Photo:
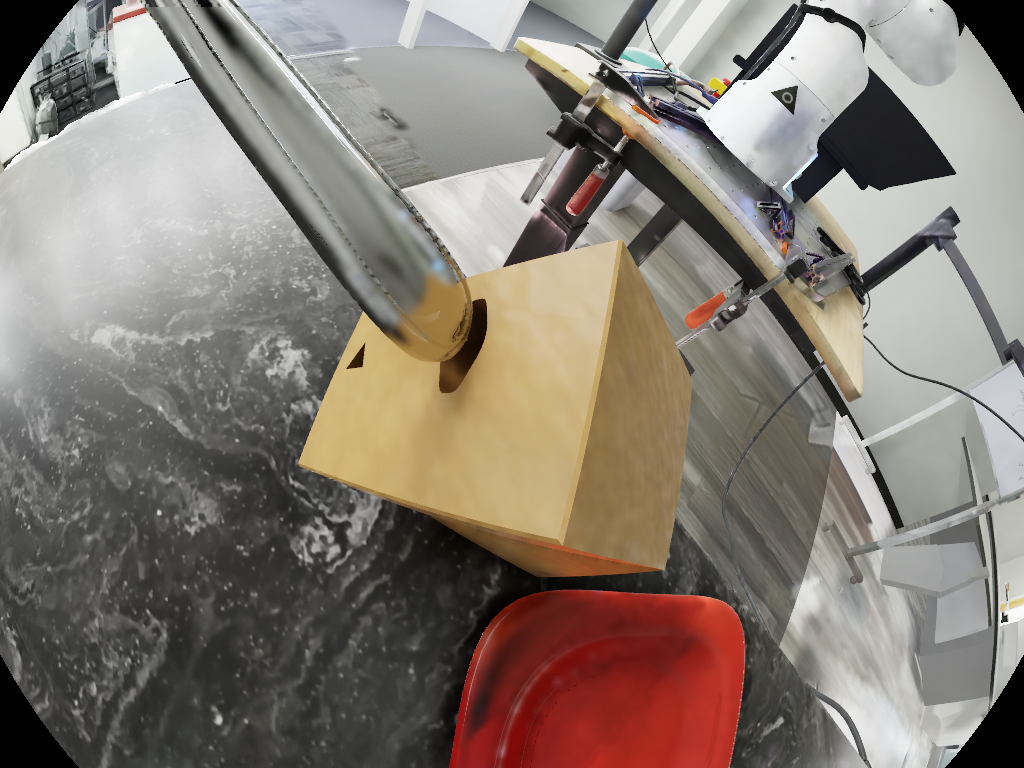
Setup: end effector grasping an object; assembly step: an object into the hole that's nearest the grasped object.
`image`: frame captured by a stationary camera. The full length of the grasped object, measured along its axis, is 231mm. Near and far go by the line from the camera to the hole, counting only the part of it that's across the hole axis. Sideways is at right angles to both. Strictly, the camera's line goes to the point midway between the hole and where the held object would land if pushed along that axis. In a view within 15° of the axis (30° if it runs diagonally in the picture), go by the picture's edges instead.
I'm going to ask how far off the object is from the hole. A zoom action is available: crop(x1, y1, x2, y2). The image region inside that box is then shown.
crop(120, 20, 610, 510)
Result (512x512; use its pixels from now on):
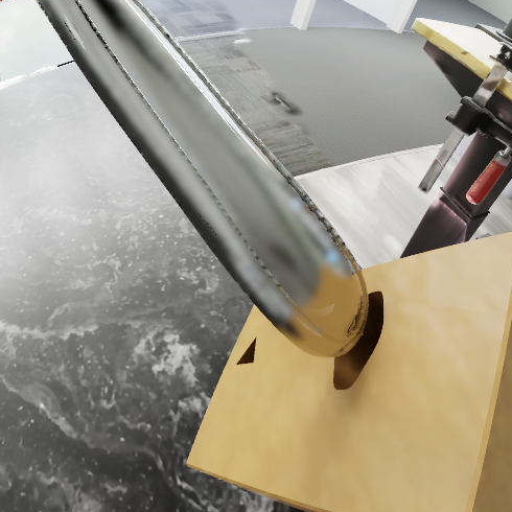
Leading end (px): (356, 335)
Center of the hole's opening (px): (358, 337)
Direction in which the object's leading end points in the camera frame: [0.43, 0.55, 0.71]
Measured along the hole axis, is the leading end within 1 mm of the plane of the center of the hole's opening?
Yes
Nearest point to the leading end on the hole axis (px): (356, 335)
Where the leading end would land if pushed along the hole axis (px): (358, 337)
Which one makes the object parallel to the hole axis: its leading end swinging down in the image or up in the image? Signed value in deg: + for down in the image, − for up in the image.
-9
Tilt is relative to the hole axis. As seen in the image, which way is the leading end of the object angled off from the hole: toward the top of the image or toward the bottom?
bottom
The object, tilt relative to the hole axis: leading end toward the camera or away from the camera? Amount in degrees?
2° away
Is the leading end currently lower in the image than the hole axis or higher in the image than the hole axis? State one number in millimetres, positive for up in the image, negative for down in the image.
+0.1
